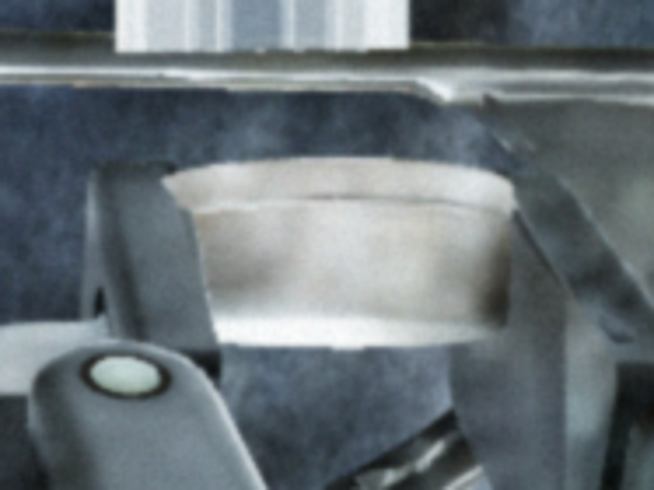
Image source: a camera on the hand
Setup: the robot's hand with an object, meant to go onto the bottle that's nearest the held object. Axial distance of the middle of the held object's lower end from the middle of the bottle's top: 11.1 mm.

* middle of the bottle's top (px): (258, 50)
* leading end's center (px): (330, 187)
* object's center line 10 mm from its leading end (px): (330, 310)
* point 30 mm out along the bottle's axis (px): (258, 426)
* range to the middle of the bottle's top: 16.2 cm
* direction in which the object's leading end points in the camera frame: [0.02, -0.99, 0.15]
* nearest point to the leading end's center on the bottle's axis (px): (258, 190)
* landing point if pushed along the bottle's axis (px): (330, 49)
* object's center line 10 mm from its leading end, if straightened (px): (329, 310)

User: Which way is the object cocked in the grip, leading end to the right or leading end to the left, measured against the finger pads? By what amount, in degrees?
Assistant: 0.7° left

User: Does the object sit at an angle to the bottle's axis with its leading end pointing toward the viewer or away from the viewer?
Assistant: away

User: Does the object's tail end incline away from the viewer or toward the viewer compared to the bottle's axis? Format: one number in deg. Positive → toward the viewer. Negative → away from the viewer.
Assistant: 13.1
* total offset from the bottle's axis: 7 mm
